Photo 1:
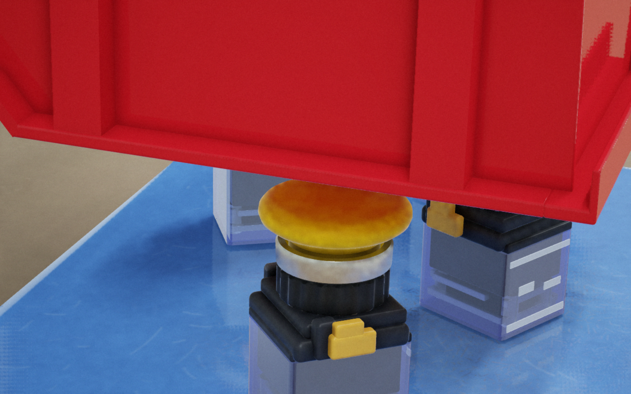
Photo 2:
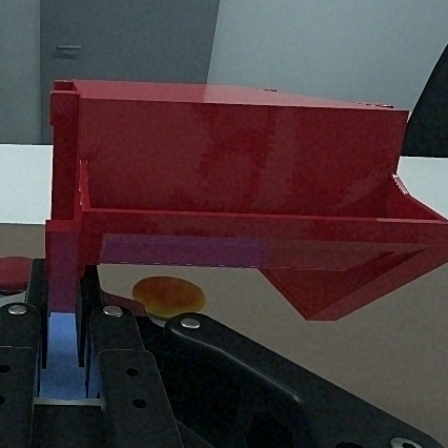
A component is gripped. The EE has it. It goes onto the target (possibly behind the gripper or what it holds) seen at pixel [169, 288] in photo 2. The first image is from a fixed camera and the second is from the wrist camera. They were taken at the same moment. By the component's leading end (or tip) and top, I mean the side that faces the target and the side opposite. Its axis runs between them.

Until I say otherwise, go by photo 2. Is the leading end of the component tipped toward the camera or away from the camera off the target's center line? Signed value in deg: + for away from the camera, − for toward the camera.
-0.7
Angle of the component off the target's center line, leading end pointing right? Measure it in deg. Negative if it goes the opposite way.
-0.8
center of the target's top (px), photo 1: [335, 196]
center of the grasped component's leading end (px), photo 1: [359, 103]
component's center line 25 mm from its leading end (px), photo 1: [362, 10]
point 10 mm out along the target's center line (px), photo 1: [336, 159]
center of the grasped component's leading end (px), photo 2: [156, 248]
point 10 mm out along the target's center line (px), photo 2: [172, 272]
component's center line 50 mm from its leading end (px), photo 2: [171, 148]
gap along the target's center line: 22.5 mm
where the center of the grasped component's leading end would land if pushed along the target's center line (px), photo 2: [151, 286]
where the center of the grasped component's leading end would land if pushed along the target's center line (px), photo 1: [356, 185]
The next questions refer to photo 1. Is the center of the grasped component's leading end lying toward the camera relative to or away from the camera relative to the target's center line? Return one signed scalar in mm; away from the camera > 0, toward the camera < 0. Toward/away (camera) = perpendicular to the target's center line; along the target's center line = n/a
8.2
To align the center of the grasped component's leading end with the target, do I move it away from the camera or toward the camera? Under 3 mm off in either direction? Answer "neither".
toward
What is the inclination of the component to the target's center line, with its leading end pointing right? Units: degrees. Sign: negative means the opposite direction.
-0.1
